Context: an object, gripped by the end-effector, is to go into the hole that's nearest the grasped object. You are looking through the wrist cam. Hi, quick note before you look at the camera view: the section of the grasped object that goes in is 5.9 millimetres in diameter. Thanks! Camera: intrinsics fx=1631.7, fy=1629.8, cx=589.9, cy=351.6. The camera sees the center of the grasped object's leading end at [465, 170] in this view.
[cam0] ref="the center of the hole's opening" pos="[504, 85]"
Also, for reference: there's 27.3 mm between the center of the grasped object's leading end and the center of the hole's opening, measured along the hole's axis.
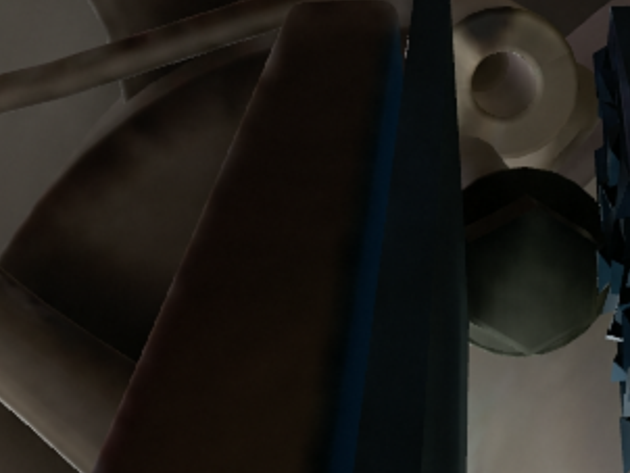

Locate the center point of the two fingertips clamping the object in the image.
[527, 157]
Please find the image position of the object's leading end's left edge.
[429, 171]
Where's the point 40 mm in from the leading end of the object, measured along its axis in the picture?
[534, 284]
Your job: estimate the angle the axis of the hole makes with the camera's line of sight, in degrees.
10°
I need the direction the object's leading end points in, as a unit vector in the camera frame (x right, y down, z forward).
[-0.17, -0.28, 0.95]
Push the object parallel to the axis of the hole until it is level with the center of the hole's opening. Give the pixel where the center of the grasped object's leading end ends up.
[437, 122]
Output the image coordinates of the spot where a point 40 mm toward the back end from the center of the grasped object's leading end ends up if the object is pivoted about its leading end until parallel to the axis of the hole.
[536, 287]
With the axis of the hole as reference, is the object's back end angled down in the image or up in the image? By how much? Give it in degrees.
0°
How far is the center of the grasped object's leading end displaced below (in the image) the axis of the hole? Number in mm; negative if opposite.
3
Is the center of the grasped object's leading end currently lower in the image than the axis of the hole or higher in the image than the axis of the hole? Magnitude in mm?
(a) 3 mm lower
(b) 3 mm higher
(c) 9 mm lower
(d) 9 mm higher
a
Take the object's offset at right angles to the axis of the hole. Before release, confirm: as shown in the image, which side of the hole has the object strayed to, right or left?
Left
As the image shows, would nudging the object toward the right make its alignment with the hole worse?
No
